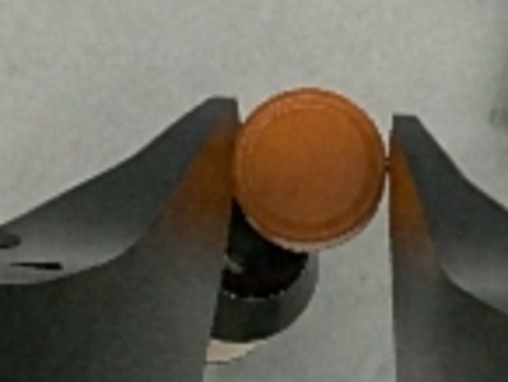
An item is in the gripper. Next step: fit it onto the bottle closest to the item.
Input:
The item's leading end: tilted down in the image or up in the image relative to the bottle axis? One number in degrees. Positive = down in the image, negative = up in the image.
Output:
-11
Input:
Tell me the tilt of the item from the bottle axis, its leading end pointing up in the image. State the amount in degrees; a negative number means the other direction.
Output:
11
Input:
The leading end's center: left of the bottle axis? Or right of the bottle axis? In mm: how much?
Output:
2.8 mm right
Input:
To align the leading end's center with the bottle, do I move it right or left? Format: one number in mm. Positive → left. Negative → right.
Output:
2.8
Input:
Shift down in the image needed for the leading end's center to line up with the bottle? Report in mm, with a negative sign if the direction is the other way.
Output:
1.0
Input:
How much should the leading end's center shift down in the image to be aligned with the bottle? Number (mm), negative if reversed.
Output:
1.0
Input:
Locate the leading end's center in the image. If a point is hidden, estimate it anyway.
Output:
(310, 177)
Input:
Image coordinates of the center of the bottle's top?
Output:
(265, 222)
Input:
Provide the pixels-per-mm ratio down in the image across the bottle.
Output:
4.2
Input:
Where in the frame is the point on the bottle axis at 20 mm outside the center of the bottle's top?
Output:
(285, 195)
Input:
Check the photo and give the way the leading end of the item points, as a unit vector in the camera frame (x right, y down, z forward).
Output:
[0.05, 0.27, 0.96]
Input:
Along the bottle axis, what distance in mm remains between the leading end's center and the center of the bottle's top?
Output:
29.0 mm
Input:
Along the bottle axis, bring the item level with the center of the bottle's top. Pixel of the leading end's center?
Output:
(277, 219)
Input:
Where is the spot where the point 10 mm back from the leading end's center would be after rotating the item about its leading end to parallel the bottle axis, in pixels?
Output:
(324, 160)
